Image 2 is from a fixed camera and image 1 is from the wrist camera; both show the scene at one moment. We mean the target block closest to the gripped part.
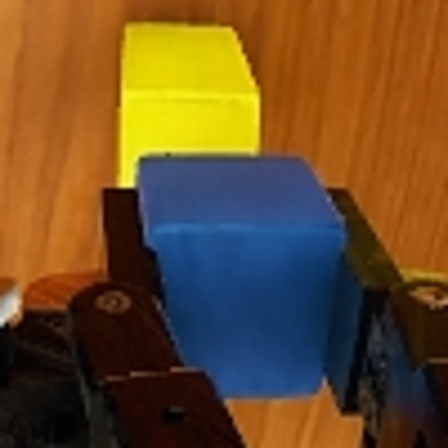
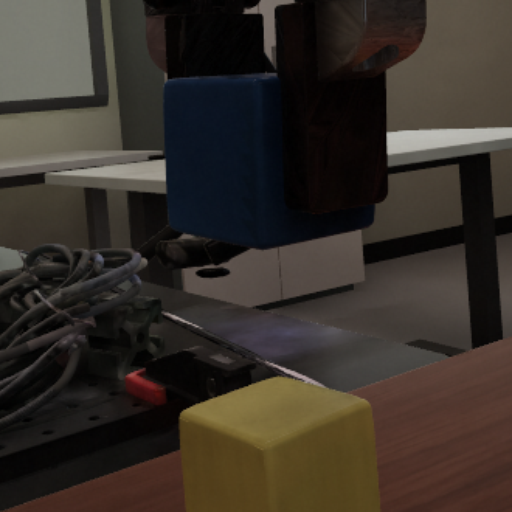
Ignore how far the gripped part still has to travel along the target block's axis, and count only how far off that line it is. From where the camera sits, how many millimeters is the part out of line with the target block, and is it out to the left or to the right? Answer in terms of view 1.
3.0 mm, to the right

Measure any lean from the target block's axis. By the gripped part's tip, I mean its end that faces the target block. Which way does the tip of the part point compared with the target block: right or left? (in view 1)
Left

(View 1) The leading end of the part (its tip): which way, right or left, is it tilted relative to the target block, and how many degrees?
Left, 4°

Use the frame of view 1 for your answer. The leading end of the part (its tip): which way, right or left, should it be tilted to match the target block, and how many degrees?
Right, 4°
